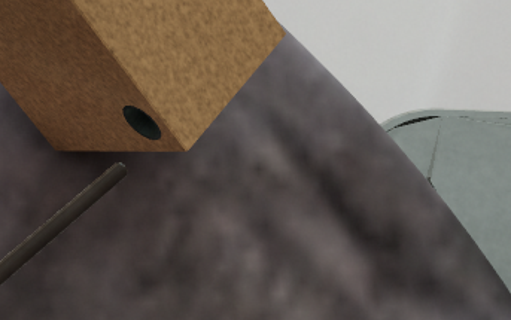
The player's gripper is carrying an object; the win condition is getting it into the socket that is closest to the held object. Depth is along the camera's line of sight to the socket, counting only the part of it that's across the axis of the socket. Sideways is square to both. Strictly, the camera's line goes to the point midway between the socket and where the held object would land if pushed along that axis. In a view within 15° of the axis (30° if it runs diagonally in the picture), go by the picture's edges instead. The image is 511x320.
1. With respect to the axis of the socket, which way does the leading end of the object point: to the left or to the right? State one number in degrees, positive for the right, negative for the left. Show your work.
Leading end at (123, 167)
30 mm back along its center line: (29, 248)
If it were straight, that would be at (45, 258)
The difference has a component of 18.6 px to the left
At about 4.37 px/mm, that's 18.6 / 4.37 = 4.3 mm
Its tail end leans asin(4.3 / 30) = 8° that way, so its leading end points to the right
=> 8
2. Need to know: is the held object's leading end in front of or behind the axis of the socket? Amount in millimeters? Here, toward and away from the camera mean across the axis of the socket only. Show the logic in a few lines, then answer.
Leading end at (123, 167), socket at (141, 122)
Gap along the axis ≈ 13.9 mm
Pushed straight in, it lands at (158, 126)
Its miss has a component of 7.9 px toward the viewer
Scale that way ≈ 1.78 px/mm
Offset = 7.9 / 1.78 = 4.4 mm
=> 4.4 mm in front
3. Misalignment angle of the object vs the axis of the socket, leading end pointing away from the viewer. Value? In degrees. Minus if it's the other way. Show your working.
If it were straight, the object would be seen about 66° from end-on
It's seen about 72° from end-on
Its tail end leans 72 - 66 = 6° away from the viewer, so its leading end points toward the viewer
=> -6
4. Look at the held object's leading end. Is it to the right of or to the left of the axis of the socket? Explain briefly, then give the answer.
Leading end at (123, 167), socket at (141, 122)
Gap along the axis ≈ 13.9 mm
Pushed straight in, it lands at (158, 126)
Its miss has a component of 15.1 px to the right
Scale that way ≈ 4.16 px/mm
Offset = 15.1 / 4.16 = 3.6 mm
=> right
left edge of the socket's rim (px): (126, 109)
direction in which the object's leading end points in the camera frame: [0.69, -0.61, 0.39]
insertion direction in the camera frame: [0.56, -0.68, 0.47]
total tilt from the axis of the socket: 10°
